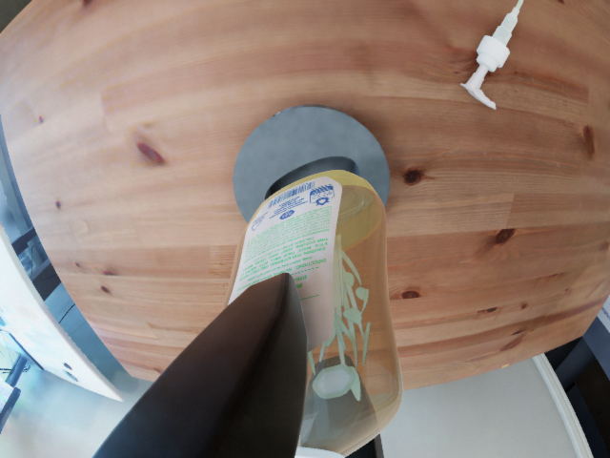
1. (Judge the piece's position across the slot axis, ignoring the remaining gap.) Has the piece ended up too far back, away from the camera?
No

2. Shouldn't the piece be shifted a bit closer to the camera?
No

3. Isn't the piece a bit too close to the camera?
Yes
